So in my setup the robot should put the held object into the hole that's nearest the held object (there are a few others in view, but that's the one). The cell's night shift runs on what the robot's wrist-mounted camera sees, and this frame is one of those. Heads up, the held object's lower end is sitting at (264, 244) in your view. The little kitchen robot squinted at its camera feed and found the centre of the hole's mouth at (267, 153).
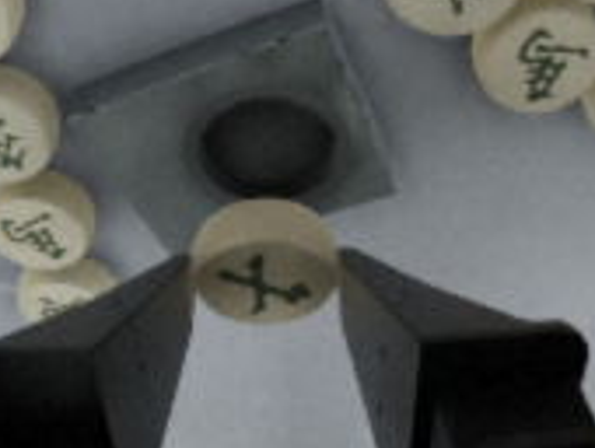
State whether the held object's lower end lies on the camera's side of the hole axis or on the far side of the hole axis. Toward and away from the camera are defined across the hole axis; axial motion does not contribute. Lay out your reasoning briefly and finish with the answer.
Leading end at (264, 244), hole at (267, 153)
Gap along the axis ≈ 28.6 mm
Pushed straight in, it lands at (264, 167)
Its miss has a component of 13.9 px away from the camera
Scale that way ≈ 2.65 px/mm
Offset = 13.9 / 2.65 = 5.2 mm
=> far side
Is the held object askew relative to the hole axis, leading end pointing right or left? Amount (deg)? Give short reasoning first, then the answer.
Leading end at (264, 244)
10 mm back along its center line: (265, 275)
If it were straight, that would be at (264, 275)
The difference has a component of 0.4 px right
At about 4.09 px/mm, that's 0.4 / 4.09 = 0.1 mm
Its rear end leans asin(0.1 / 10) = 1° that way, so its leading end points left
=> left, 1°
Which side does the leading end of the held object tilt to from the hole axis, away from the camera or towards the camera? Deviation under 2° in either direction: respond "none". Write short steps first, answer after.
If it were straight, the held object would be seen about 49° from end-on
It's seen about 49° from end-on
Its rear end leans 49 - 49 = 0°
=> none
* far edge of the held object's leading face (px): (264, 286)
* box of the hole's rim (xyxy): [197, 97, 337, 202]
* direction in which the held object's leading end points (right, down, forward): [0.02, -0.70, 0.72]
